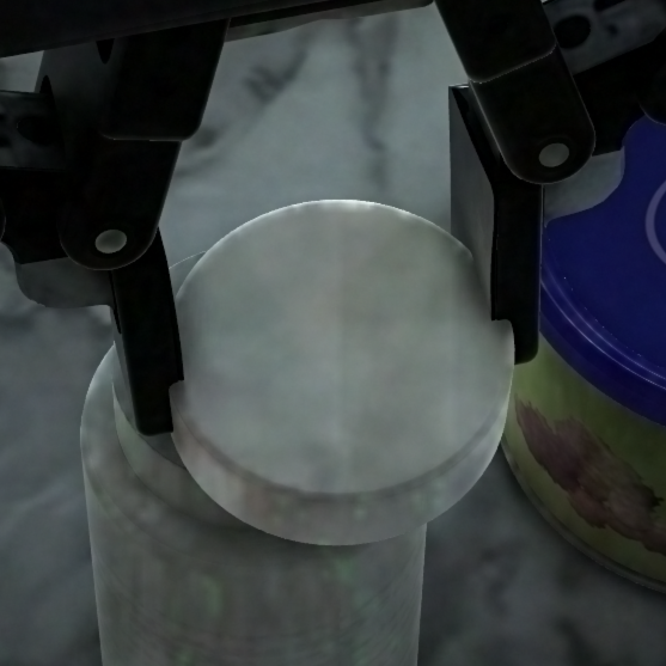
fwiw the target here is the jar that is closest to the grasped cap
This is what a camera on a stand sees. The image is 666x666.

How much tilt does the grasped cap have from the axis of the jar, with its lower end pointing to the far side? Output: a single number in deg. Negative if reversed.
5
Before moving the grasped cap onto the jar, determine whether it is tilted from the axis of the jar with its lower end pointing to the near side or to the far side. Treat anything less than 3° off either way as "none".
Far side
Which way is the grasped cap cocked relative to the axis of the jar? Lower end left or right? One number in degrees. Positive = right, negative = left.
-1
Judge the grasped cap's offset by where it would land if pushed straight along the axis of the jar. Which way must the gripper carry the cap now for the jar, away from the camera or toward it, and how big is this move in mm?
Away from the camera, 9.6 mm.
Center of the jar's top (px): (255, 360)
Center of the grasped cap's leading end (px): (337, 392)
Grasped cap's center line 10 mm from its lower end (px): (338, 358)
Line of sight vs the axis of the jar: 33°
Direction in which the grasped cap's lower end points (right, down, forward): [-0.05, 0.51, 0.86]
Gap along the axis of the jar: 6.6 mm
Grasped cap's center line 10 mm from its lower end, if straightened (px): (338, 353)
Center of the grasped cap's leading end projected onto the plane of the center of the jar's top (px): (336, 418)
